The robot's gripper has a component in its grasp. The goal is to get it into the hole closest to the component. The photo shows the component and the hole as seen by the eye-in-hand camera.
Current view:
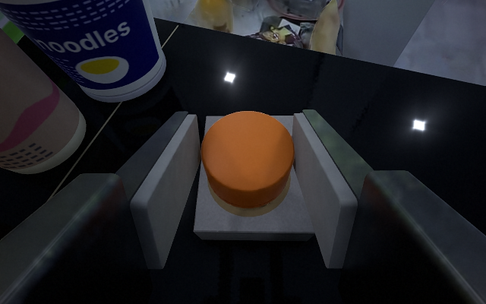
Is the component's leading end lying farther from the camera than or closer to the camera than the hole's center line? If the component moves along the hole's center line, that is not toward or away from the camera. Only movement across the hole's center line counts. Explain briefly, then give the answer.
Lower end at (247, 168), hole at (248, 175)
Gap along the axis ≈ 31.8 mm
Pushed straight in, it lands at (248, 194)
Its miss has a component of 19.3 px closer to the camera
Scale that way ≈ 1.8 px/mm
Offset = 19.3 / 1.8 = 10.7 mm
So: closer
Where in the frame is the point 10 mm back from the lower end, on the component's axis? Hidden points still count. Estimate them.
(247, 157)
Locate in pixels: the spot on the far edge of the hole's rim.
(247, 144)
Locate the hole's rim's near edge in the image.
(250, 210)
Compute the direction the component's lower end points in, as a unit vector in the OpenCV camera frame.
[0.02, 0.48, 0.87]
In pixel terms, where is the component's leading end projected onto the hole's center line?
(247, 145)
